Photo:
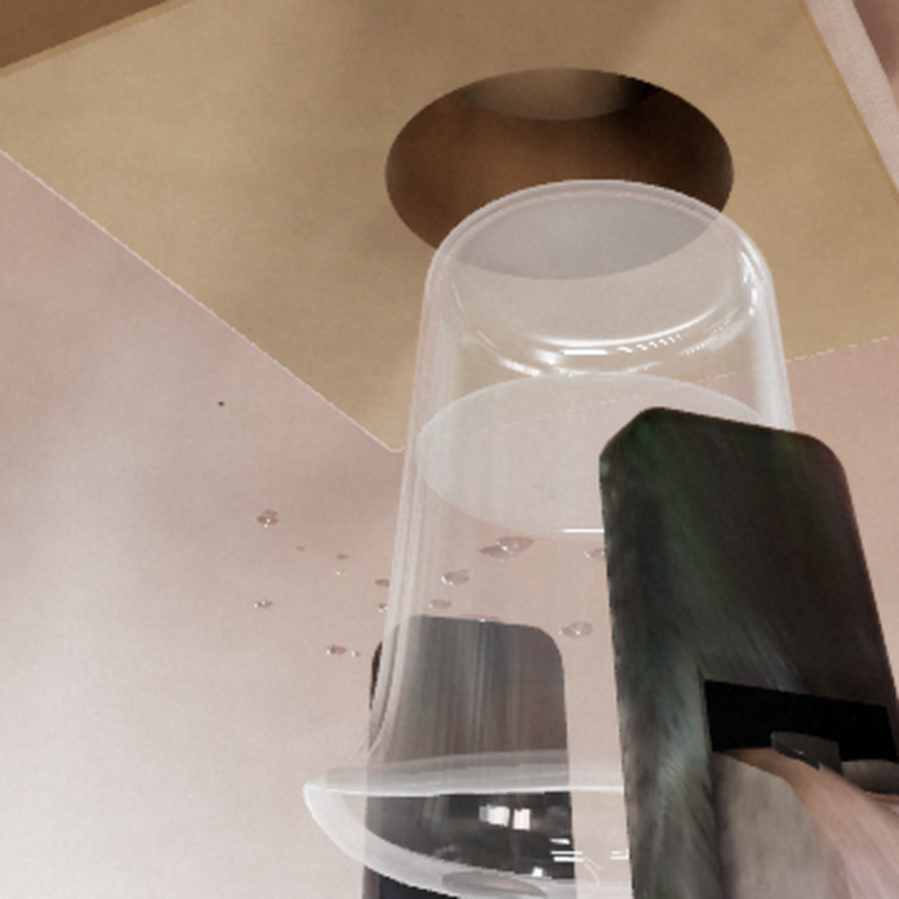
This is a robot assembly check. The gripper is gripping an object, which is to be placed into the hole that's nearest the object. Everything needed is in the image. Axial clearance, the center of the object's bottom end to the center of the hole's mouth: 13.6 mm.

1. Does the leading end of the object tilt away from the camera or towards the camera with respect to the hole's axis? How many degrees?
away, 1 deg

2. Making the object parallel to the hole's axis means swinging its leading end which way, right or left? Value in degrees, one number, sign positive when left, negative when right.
2

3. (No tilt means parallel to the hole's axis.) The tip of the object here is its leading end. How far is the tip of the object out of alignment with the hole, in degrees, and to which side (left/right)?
2 degrees, right

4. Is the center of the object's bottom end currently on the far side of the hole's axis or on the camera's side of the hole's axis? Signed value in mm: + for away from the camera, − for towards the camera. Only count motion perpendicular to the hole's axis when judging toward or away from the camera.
-0.6
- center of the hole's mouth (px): (558, 184)
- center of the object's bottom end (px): (598, 267)
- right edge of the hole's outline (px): (733, 180)
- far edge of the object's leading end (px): (599, 349)
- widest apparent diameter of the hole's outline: 348 px
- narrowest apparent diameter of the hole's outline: 210 px
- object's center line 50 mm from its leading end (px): (602, 721)
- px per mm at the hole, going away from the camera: 4.4
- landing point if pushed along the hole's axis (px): (594, 181)
